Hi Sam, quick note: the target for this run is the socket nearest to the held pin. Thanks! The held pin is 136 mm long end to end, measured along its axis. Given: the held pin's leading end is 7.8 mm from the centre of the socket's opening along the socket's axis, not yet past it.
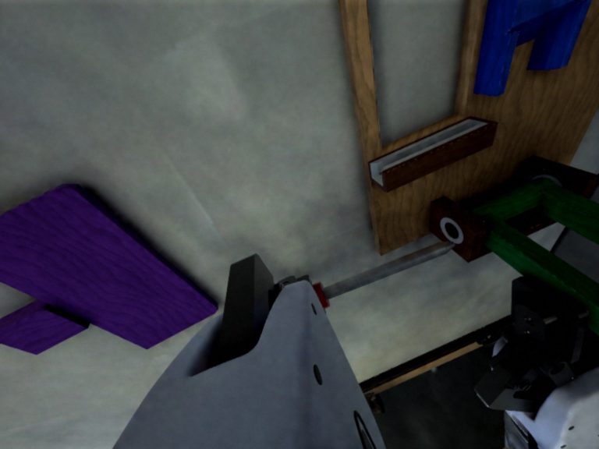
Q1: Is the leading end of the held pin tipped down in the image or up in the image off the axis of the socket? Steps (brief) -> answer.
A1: Leading end at (453, 243)
50 mm back along its center line: (384, 270)
If it were straight, that would be at (387, 273)
The difference has a component of 3.4 px up in the image
At about 1.5 px/mm, that's 3.4 / 1.5 = 2.3 mm
Its back end leans asin(2.3 / 50) = 3° that way, so its leading end points down in the image
So: down
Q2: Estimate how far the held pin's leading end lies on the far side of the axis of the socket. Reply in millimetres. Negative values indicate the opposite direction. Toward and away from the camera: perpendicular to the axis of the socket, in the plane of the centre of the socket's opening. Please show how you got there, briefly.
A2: Leading end at (453, 243), socket at (451, 230)
Gap along the axis ≈ 7.8 mm
Pushed straight in, it lands at (463, 239)
Its miss has a component of 5.3 px toward the camera
Scale that way ≈ 0.83 px/mm
Offset = 5.3 / 0.83 = 6.4 mm
So: -6.4
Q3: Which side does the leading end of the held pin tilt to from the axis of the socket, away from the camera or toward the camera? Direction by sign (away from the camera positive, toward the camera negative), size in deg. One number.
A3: -6
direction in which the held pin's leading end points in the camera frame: [0.91, -0.40, -0.12]
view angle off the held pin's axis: 67 degrees
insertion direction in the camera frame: [0.91, -0.41, 0.00]
